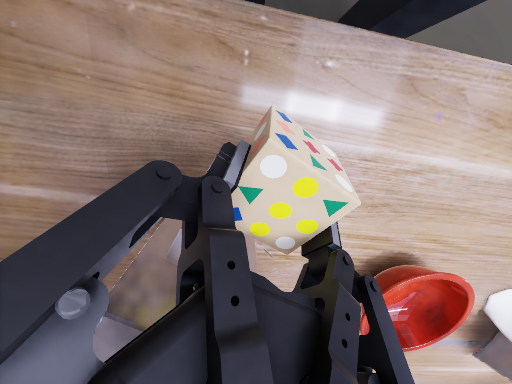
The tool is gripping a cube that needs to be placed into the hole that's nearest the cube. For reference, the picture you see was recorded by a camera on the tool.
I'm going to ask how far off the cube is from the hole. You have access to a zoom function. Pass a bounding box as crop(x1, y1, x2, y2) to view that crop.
crop(100, 120, 350, 370)
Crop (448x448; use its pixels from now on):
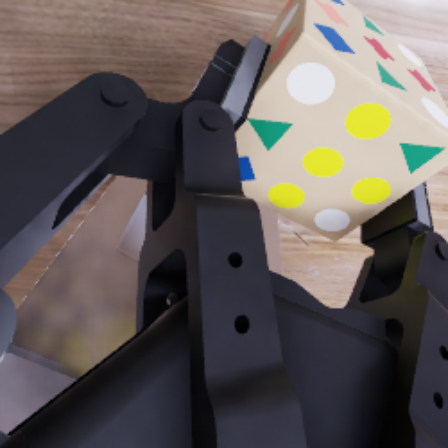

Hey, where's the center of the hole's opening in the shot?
(204,233)

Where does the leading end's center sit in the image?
(278,154)

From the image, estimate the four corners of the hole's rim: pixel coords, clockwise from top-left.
(162,161), (259,224), (260,326), (114,248)

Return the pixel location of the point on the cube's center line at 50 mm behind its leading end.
(364,63)

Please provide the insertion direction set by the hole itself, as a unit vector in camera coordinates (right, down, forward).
[-0.64, 0.72, 0.25]

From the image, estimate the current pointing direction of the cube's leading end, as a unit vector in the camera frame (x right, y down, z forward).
[-0.56, 0.63, 0.54]

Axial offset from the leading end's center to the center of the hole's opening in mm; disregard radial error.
48.4 mm

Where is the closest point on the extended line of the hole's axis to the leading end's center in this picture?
(276,154)

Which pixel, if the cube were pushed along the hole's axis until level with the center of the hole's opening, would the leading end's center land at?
(206,233)

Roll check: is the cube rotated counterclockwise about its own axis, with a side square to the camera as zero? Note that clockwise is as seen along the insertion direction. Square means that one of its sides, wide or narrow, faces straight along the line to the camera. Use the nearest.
Yes

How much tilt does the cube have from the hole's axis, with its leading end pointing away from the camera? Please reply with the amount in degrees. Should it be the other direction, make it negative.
18

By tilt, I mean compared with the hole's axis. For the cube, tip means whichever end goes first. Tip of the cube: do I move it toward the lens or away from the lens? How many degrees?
Toward the lens, 18°
